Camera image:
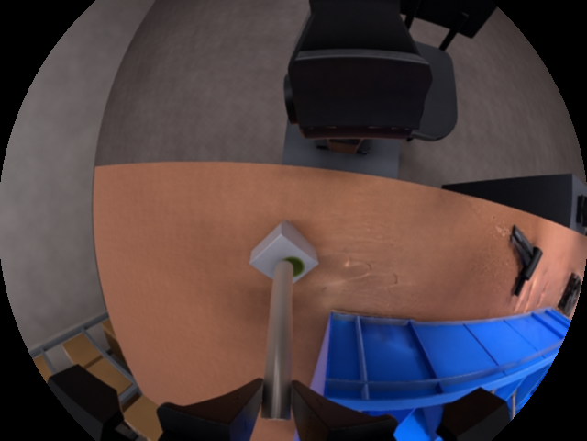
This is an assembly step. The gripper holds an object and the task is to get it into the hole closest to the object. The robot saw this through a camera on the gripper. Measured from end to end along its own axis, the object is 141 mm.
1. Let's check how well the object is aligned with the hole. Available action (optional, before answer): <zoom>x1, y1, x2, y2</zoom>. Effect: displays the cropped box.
<zoom>220, 230, 320, 330</zoom>
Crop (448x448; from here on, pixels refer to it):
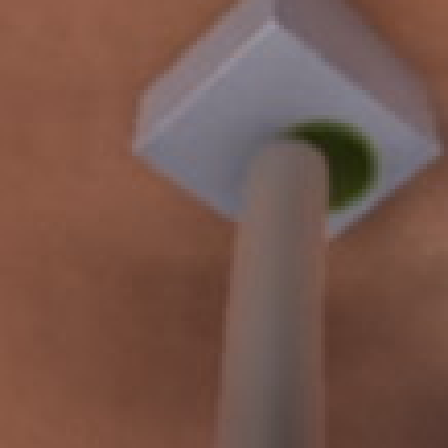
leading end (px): [288, 163]
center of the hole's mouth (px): [321, 168]
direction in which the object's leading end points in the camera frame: [0.01, -0.54, 0.84]
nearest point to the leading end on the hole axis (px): [323, 189]
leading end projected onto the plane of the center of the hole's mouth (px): [287, 143]
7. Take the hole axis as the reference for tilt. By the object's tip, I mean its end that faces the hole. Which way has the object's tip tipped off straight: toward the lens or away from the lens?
Toward the lens, by 6°.
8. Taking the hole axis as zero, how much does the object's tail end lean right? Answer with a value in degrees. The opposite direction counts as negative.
-5
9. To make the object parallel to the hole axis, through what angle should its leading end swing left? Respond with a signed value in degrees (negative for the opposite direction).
5
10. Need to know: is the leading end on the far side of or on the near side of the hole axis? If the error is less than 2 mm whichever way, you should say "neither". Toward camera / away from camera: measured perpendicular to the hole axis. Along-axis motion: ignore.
near side
